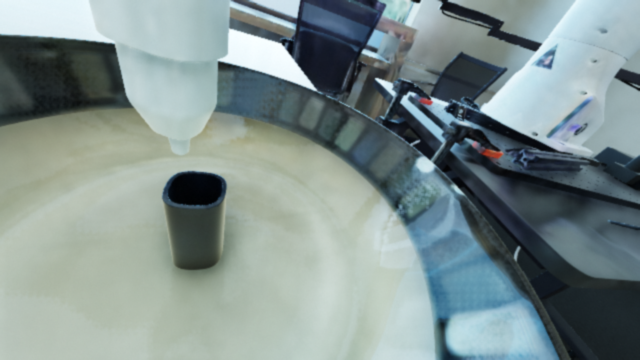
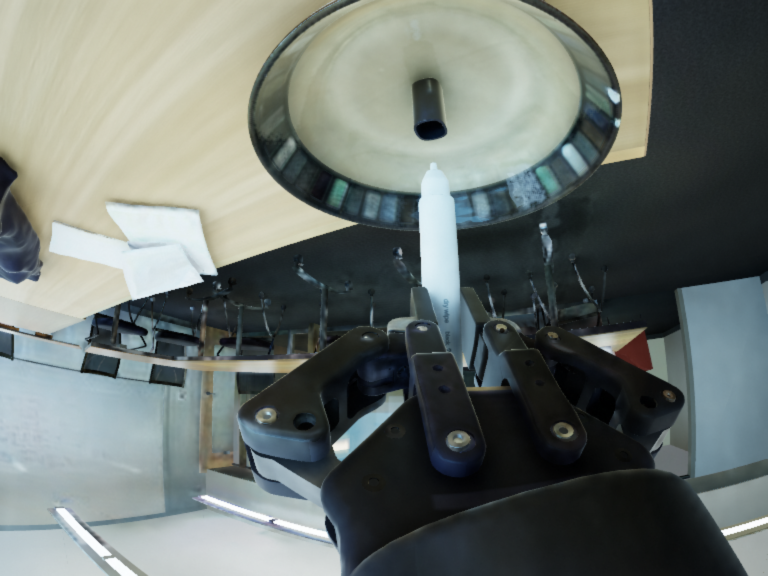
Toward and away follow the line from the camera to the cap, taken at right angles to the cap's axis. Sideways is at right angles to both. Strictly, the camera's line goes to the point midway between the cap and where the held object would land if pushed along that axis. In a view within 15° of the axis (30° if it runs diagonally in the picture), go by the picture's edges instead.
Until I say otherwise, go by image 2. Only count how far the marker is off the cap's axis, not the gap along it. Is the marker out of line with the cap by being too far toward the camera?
No

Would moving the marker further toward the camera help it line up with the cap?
Yes

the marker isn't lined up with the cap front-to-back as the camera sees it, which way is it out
back, away from the camera
